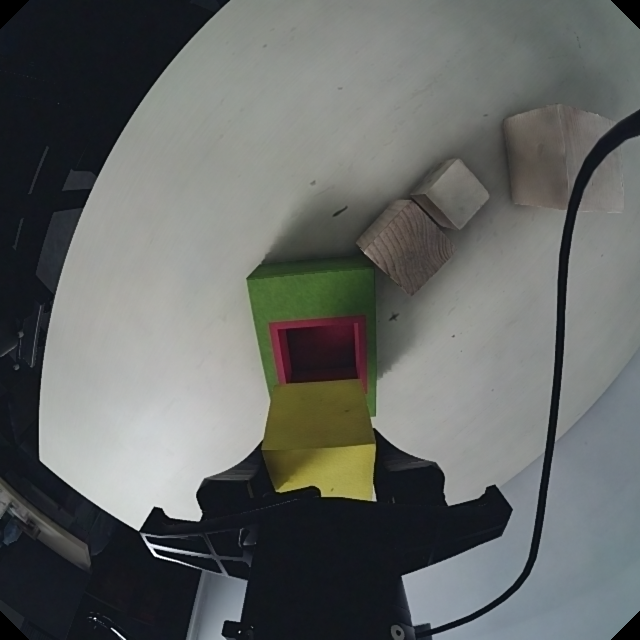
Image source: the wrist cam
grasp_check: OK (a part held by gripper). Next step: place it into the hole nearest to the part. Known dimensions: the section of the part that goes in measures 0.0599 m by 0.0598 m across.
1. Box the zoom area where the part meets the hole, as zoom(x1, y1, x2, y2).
zoom(160, 300, 400, 540)
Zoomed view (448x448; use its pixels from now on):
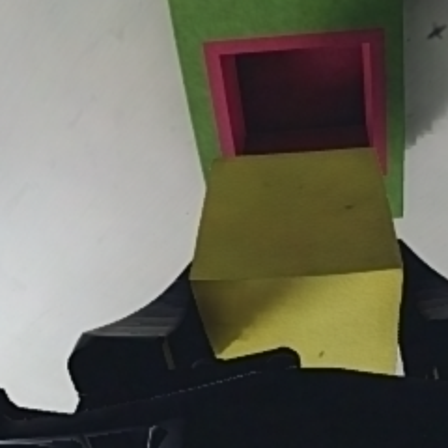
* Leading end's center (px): [299, 214]
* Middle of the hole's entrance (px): [300, 114]
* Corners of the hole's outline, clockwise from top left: [218, 54], [369, 42], [373, 166], [239, 176]
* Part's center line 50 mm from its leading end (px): [302, 313]
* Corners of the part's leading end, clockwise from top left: [211, 157], [376, 145], [375, 260], [233, 269]
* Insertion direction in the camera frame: [0.01, -0.39, 0.92]
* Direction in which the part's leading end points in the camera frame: [-0.02, -0.39, 0.92]
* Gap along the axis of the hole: 35.4 mm
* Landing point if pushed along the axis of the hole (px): [299, 162]
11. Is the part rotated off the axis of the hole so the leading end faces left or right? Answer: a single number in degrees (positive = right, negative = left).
-1
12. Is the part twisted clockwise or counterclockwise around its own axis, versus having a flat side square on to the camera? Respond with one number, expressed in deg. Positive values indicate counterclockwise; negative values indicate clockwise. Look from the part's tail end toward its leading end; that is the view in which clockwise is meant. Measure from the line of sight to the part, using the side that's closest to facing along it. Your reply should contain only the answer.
3
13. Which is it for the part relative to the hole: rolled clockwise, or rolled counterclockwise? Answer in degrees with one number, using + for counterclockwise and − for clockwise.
-1
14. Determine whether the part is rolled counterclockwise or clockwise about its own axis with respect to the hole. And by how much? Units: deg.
Clockwise, 1 degree
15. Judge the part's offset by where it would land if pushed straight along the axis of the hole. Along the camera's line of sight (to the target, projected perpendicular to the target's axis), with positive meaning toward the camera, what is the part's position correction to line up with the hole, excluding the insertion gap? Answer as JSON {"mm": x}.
{"mm": 24.5}
